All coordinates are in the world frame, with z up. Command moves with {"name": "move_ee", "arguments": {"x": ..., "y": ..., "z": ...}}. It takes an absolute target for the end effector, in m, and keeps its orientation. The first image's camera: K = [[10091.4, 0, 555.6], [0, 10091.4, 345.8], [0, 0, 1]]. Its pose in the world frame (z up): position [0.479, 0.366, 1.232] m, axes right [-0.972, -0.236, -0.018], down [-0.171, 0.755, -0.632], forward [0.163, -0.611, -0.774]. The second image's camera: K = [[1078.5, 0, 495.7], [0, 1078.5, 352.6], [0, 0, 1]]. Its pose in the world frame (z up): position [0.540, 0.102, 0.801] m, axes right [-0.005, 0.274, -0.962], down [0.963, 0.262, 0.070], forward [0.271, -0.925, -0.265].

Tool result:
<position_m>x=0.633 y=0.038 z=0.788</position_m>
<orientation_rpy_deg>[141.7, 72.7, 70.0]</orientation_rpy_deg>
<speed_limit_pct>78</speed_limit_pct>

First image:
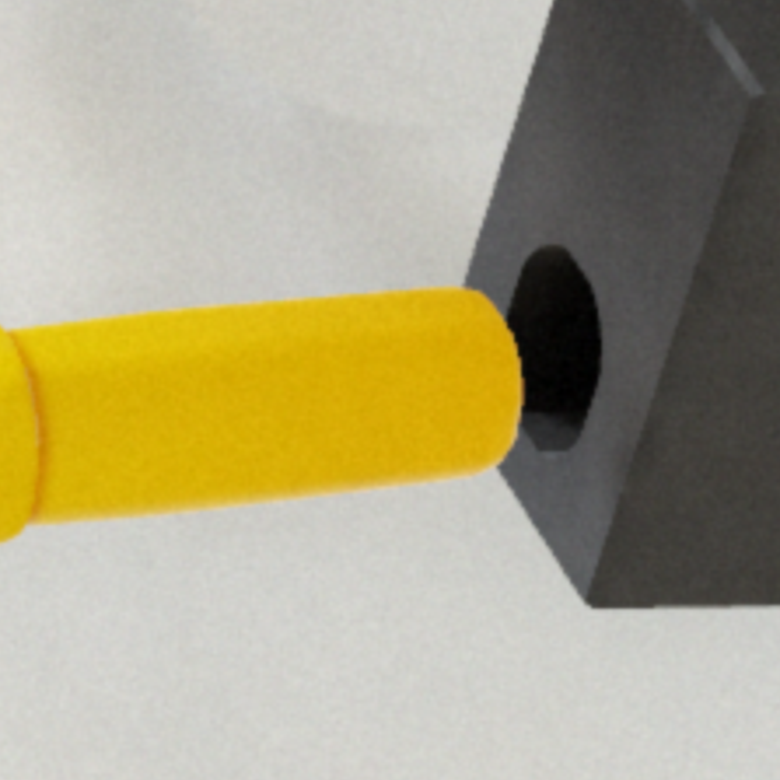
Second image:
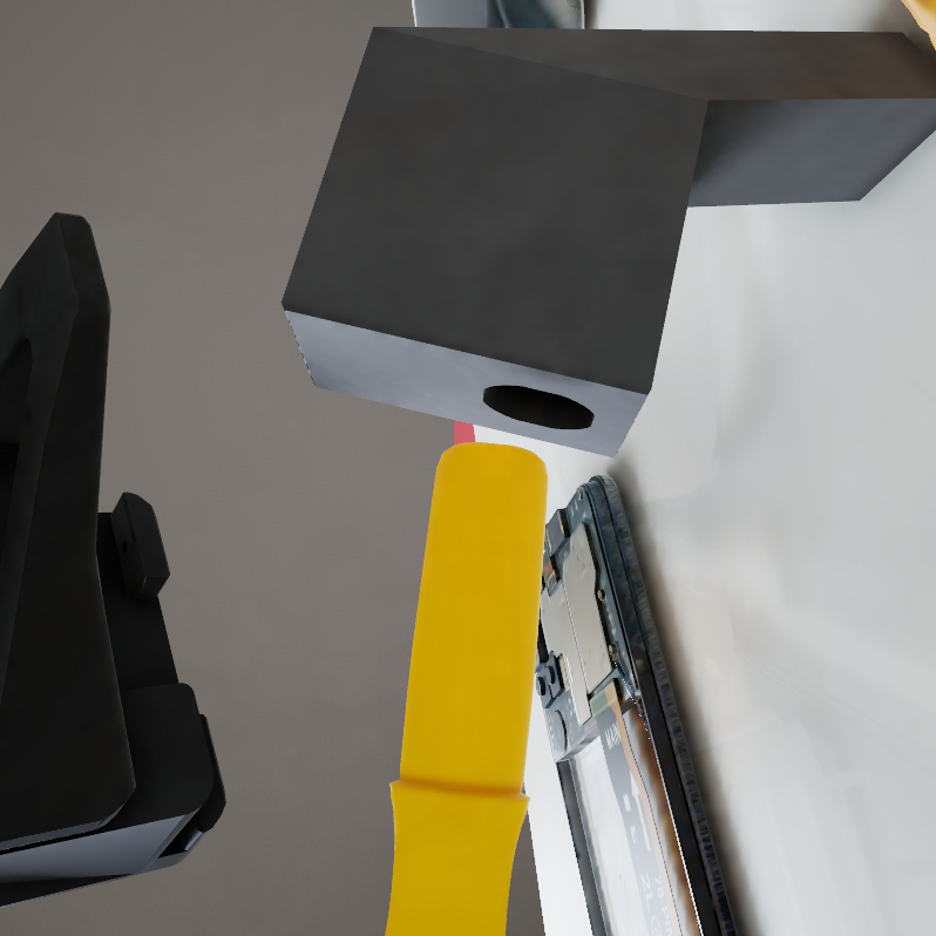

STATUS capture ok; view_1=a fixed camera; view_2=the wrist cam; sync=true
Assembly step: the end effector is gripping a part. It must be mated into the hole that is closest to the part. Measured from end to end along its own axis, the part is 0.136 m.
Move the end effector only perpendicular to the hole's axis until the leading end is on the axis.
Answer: {"name": "move_ee", "arguments": {"x": 0.638, "y": 0.033, "z": 0.784}}

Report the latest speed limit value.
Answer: 78%
